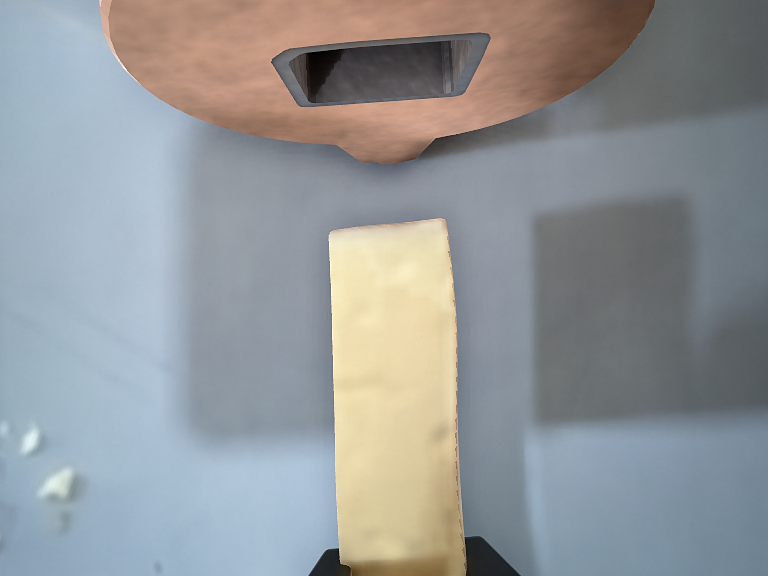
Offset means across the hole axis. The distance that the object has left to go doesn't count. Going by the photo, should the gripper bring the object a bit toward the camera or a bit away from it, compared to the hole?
A bit toward the camera, 10.1 mm.
